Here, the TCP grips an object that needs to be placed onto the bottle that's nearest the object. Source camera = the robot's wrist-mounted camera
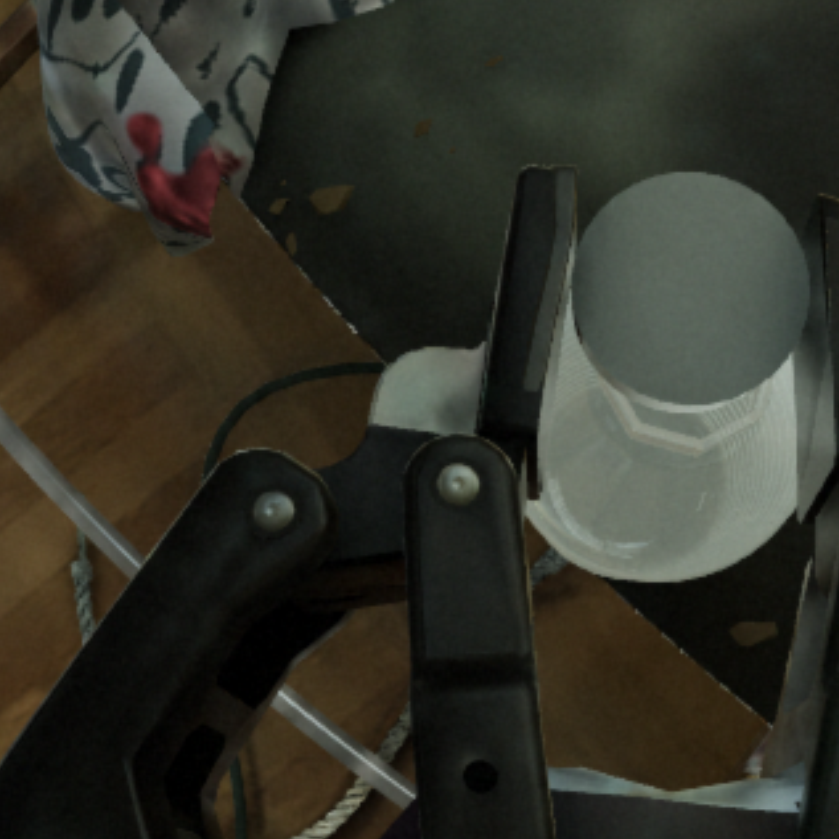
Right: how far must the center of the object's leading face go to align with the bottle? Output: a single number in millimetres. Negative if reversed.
1.4

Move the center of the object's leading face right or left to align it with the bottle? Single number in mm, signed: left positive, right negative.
-1.4

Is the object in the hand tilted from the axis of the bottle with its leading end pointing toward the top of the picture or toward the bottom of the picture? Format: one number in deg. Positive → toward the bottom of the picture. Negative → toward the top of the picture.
-4

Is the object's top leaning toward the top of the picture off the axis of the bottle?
no

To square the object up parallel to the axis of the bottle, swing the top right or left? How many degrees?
0 deg

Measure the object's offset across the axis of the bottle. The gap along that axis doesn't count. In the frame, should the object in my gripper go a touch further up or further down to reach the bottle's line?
down

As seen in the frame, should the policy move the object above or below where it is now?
Below

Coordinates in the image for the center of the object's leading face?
[683, 303]

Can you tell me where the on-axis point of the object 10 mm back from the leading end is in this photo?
[690, 289]

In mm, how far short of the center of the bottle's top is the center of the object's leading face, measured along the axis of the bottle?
Hard to tell from nearly end-on: about 1 to 17 mm. A side view would help.

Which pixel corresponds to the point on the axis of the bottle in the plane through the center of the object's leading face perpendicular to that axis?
[692, 355]

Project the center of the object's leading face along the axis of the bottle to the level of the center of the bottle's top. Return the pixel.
[680, 309]

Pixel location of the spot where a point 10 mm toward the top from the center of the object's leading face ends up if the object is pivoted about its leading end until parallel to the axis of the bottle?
[690, 283]
